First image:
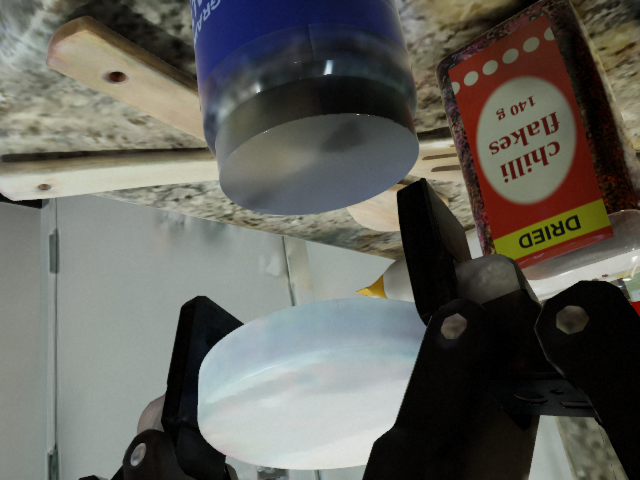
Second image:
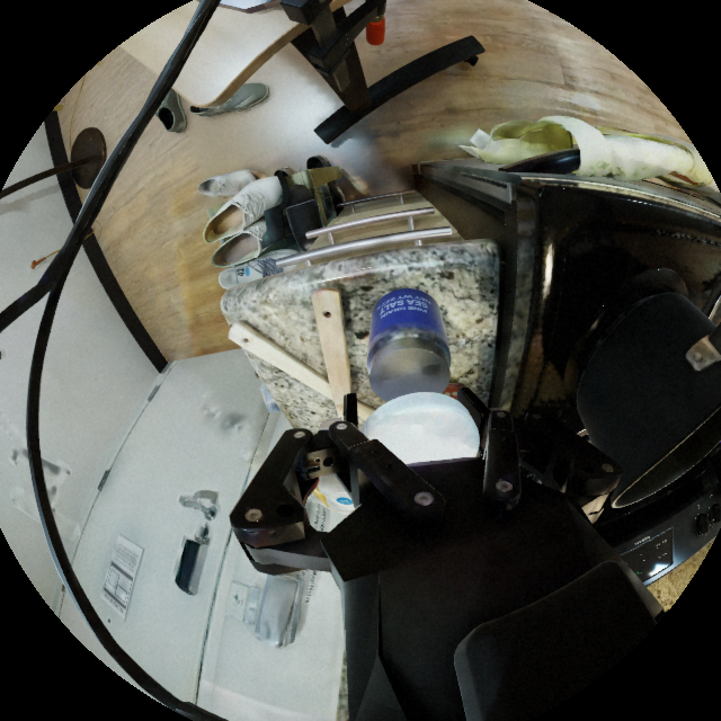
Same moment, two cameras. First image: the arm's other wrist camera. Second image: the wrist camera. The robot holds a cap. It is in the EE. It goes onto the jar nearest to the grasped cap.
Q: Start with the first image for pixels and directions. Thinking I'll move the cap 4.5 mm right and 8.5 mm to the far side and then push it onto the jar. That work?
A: Not yet. Tilt the cap's tail end 3° right and 19° to the far side, pivoting on its leading end. Then make that move, and slide it straight on.
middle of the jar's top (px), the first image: [320, 173]
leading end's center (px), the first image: [339, 374]
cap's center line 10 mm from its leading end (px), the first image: [343, 414]
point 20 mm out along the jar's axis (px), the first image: [332, 237]
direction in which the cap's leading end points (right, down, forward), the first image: [-0.08, -0.77, 0.64]
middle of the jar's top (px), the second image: [410, 380]
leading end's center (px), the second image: [416, 444]
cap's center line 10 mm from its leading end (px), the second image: [420, 456]
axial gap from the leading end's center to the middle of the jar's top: 58.1 mm
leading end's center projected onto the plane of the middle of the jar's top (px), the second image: [411, 370]
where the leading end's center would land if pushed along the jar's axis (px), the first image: [302, 162]
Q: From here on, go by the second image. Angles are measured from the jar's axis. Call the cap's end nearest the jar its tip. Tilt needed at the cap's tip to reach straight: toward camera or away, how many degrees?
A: Toward, 17°
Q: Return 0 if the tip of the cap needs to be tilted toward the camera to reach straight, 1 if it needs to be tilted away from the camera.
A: 0
